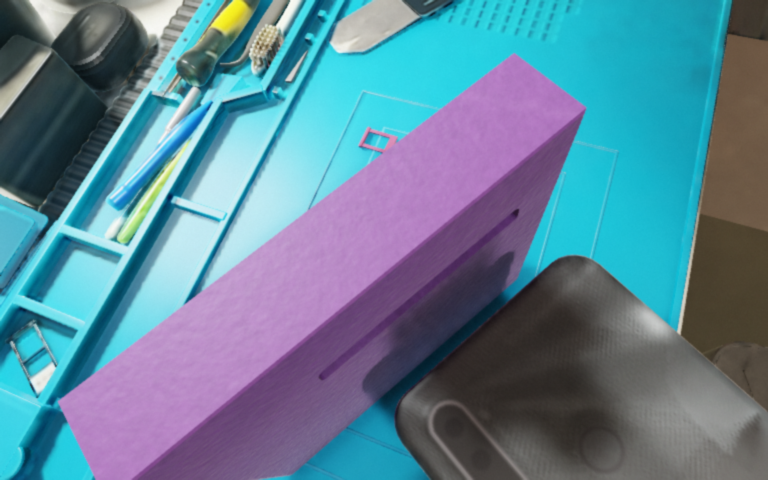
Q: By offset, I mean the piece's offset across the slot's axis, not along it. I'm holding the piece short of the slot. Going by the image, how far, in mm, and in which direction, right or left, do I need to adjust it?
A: 5 mm, left
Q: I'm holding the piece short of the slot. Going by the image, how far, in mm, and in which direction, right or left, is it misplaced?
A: 5 mm, right
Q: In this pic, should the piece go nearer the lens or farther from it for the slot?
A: Nearer
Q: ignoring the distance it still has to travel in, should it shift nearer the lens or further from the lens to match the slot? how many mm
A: nearer the lens, 6 mm
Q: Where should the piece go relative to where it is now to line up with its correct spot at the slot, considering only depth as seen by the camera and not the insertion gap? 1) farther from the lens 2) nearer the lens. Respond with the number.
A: 2
